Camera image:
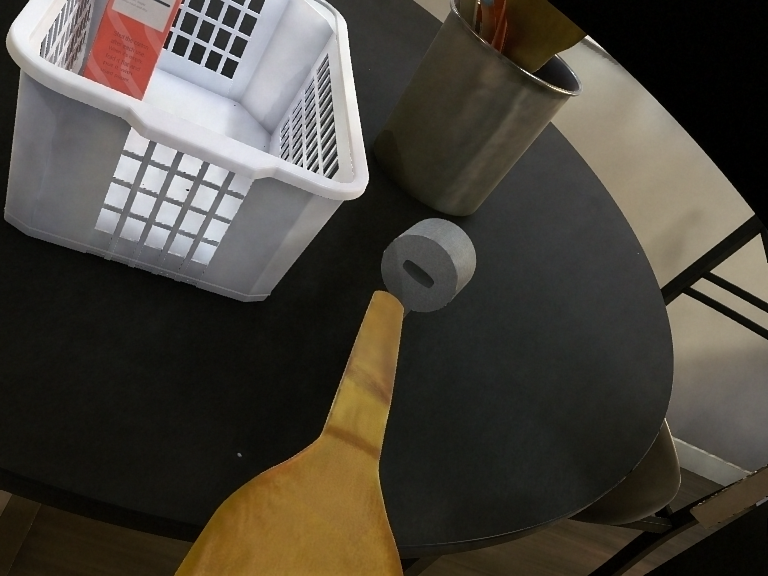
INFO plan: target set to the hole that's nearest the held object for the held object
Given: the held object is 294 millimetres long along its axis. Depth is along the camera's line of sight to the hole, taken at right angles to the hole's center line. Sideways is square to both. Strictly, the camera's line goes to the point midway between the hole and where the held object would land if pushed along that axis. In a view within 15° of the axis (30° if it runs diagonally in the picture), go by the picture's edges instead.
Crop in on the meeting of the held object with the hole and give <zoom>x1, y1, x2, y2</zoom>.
<zoom>300, 220, 470, 390</zoom>
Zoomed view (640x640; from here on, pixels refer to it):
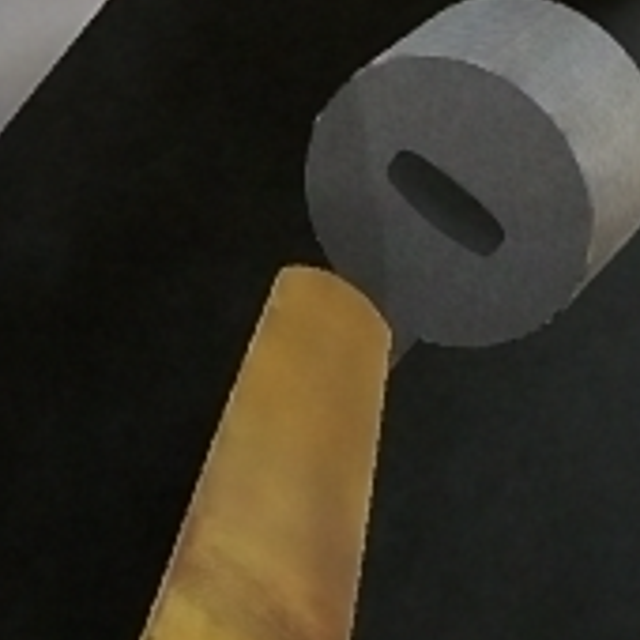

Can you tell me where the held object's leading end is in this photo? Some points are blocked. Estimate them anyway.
(336, 296)

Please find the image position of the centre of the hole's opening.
(444, 204)

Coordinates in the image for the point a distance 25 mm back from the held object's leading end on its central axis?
(319, 351)

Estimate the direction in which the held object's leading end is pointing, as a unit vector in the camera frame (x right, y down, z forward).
[0.10, -0.30, 0.95]

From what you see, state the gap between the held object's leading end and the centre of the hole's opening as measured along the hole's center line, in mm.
34

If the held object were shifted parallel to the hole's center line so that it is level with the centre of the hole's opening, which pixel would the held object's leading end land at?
(425, 218)

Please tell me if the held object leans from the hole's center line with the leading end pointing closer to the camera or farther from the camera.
farther

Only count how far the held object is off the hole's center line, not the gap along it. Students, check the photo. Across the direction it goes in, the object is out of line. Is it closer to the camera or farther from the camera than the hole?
Farther

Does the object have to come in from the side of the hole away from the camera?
Yes
